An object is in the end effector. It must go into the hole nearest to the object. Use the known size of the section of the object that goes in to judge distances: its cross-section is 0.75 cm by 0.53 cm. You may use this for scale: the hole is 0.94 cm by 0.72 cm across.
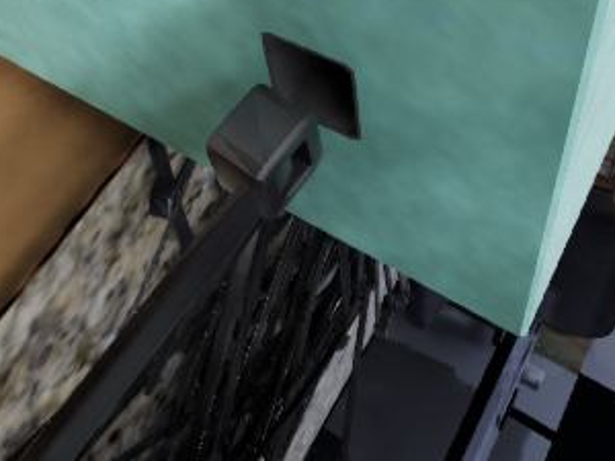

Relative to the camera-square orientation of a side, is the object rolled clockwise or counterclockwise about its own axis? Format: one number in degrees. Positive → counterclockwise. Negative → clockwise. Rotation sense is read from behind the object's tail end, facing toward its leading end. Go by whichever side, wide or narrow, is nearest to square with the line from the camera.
23
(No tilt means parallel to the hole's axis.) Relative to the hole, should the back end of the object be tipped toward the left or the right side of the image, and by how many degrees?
Toward the right side, 3 degrees
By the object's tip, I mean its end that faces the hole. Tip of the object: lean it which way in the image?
Left
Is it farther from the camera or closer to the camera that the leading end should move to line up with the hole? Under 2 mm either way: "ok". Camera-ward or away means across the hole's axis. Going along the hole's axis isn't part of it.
ok
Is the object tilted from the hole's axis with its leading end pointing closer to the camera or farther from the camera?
Closer
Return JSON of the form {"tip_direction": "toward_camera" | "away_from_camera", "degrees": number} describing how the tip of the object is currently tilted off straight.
{"tip_direction": "toward_camera", "degrees": 3}
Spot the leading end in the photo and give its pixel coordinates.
(296, 114)
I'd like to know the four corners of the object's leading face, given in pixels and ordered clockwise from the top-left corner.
(262, 72), (321, 104), (329, 155), (274, 123)
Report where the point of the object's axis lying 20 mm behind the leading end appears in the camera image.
(121, 342)
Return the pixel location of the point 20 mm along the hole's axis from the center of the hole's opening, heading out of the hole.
(157, 315)
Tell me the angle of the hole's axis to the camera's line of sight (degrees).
63°
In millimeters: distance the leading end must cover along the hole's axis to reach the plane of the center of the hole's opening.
2.6 mm
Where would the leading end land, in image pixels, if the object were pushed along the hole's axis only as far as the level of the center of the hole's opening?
(313, 89)
